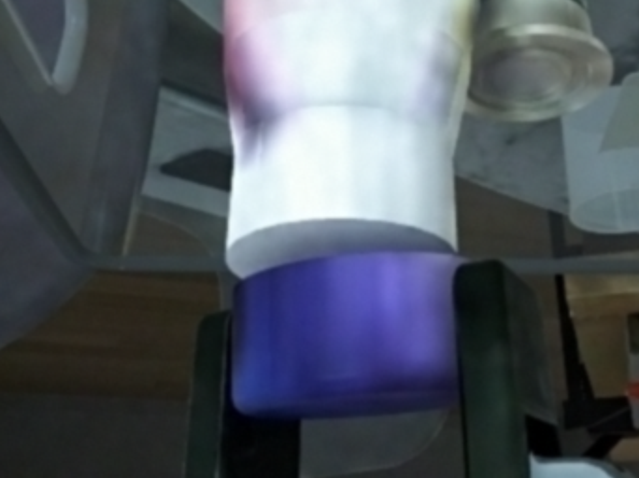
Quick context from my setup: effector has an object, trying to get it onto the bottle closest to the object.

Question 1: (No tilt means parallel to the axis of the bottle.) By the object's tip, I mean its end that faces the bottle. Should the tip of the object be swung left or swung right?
It should be swung right.
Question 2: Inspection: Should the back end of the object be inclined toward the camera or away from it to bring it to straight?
The back end should be inclined 5° toward the camera.
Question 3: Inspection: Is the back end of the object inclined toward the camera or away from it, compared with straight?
The back end is inclined 5° away from the camera.
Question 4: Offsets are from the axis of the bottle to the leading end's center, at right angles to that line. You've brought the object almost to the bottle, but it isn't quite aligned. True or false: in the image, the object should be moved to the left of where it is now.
True
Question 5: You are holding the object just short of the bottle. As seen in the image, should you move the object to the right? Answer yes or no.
No
